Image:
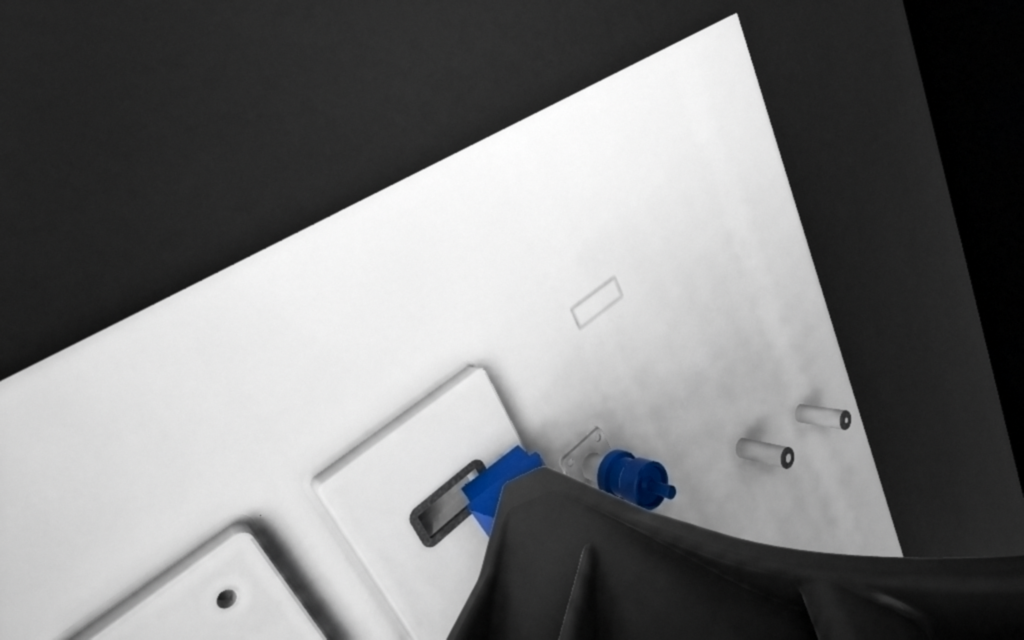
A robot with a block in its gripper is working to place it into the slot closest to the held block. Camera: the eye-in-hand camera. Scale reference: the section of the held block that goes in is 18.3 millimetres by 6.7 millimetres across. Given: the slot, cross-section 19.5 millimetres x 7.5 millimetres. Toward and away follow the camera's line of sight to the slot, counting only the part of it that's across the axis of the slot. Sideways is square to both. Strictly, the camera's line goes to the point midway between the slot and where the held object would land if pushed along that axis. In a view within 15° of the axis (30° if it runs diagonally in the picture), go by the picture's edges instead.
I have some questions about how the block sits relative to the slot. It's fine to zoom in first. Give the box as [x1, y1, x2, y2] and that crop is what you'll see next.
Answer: [360, 370, 580, 590]
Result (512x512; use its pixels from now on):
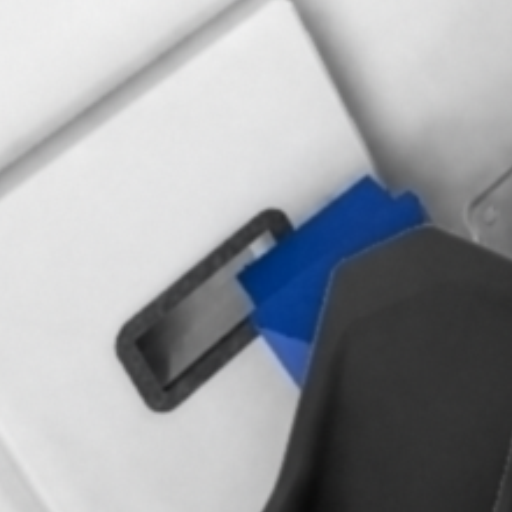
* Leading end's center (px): (316, 245)
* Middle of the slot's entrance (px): (219, 308)
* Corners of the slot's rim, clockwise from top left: (132, 340), (271, 225), (300, 278), (165, 394)
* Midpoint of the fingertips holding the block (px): (418, 277)
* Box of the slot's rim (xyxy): [132, 225, 300, 394]
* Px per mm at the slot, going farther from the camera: 7.7
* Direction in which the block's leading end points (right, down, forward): [-0.40, -0.19, 0.90]
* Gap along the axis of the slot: 3 mm
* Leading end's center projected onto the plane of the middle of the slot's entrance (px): (302, 239)
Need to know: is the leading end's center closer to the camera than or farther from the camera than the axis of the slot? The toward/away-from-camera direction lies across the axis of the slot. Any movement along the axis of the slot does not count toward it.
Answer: Farther
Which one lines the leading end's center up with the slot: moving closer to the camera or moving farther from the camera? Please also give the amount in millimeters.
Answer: 6 mm closer
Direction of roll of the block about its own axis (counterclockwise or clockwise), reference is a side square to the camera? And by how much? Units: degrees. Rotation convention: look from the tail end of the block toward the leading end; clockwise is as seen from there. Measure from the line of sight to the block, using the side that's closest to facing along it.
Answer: 7° clockwise
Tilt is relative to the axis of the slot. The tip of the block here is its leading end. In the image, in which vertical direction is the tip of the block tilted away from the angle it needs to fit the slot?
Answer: Up
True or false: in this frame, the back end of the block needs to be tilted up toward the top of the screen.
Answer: True
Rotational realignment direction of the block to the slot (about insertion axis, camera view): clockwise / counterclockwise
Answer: clockwise
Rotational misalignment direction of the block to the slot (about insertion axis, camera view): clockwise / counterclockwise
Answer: counterclockwise
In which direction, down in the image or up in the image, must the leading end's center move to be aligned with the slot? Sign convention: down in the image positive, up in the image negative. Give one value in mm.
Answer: 10
